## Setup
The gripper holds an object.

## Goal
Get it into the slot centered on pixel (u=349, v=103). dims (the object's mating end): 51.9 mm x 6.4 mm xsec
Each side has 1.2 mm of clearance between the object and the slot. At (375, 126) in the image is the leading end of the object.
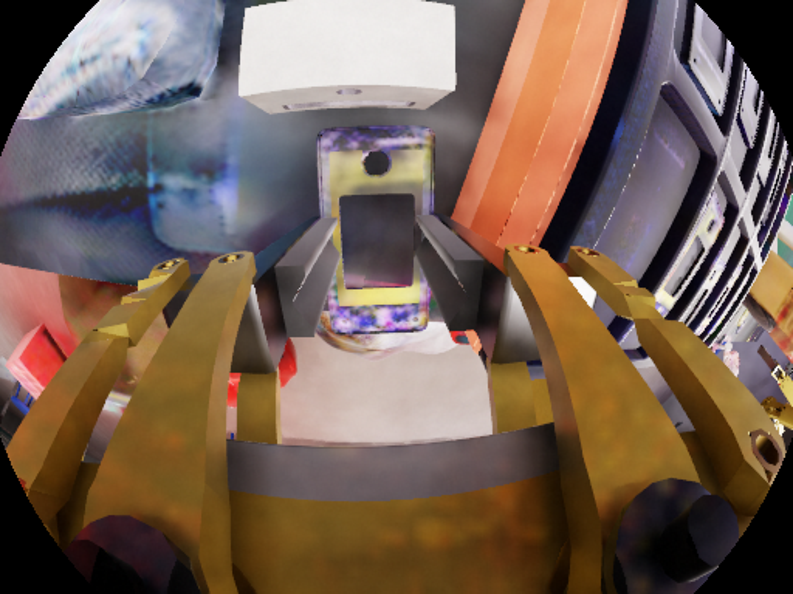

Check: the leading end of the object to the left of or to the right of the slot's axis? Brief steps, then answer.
Leading end at (375, 126), slot at (349, 103)
Gap along the axis ≈ 11.8 mm
Pushed straight in, it lands at (376, 101)
Its miss has a component of 27.1 px to the right
Scale that way ≈ 2.28 px/mm
Offset = 27.1 / 2.28 = 11.9 mm
So: right
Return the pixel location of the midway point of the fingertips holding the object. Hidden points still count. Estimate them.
(377, 236)
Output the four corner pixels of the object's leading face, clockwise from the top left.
(319, 128), (432, 126), (429, 128), (321, 130)
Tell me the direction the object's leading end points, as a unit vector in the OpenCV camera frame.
[0.00, -0.90, -0.44]
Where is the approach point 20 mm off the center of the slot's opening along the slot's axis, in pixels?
(348, 145)
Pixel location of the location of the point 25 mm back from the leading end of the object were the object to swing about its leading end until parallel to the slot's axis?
(375, 180)
